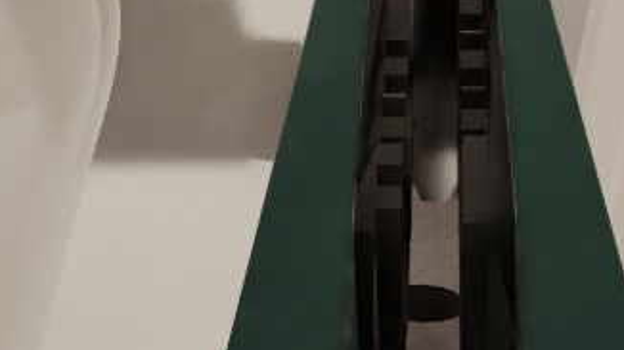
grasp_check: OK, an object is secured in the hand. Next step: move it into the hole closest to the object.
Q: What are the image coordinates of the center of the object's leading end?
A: [437, 200]

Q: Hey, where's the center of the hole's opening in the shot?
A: [423, 303]

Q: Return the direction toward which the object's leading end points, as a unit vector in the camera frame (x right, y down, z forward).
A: [-0.01, 0.96, 0.29]

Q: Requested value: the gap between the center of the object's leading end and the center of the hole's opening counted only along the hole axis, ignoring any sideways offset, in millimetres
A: 9

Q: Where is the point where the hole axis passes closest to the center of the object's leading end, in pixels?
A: [433, 242]

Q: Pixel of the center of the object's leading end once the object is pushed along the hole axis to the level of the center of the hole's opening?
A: [427, 259]

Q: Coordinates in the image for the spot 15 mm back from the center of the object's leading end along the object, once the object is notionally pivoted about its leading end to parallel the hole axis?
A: [455, 94]

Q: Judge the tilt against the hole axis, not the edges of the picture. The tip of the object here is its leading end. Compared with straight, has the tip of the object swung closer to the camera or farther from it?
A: closer

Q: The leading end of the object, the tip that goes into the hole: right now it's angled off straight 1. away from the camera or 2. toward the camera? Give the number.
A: 2

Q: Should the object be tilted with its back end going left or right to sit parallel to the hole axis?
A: Right

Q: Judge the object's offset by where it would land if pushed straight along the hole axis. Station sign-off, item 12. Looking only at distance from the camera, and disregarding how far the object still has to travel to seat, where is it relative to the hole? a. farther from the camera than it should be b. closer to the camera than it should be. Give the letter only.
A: a

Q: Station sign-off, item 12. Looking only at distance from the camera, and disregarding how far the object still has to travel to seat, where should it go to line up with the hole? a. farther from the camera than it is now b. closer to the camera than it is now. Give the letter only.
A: b
